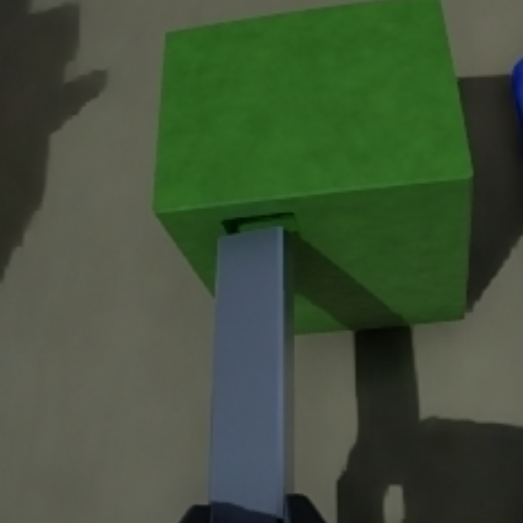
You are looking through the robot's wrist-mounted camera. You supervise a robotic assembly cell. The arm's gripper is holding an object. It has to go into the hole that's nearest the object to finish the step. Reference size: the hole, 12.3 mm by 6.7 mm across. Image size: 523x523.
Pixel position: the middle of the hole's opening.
[260, 225]
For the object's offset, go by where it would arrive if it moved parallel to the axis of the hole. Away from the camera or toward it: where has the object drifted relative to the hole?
Away from it
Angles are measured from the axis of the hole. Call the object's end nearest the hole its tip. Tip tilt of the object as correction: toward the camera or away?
As correction, the tip should be tilted 3.4° toward the camera.
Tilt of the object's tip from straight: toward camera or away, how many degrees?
Away, 3.4°
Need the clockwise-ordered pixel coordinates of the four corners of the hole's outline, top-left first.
[219, 219], [294, 211], [301, 230], [229, 238]
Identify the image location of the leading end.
[254, 240]
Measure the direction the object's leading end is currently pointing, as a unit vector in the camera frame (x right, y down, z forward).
[0.02, -0.88, 0.47]
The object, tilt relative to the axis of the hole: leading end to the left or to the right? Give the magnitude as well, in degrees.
1.0 deg right
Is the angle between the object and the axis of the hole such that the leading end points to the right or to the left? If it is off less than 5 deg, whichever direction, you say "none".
none
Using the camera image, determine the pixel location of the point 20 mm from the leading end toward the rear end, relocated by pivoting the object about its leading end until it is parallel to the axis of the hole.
[255, 352]
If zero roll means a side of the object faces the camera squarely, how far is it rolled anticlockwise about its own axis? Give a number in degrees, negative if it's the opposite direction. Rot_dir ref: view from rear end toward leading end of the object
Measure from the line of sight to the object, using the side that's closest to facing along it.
21.3
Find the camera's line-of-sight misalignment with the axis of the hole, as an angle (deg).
61.7
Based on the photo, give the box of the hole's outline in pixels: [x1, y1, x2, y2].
[219, 211, 301, 238]
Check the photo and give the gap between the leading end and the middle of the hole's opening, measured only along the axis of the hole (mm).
1.2
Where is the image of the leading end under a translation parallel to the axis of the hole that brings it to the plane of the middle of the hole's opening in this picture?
[254, 233]
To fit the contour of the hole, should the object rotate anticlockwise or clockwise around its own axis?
Clockwise
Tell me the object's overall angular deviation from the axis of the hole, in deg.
3.5
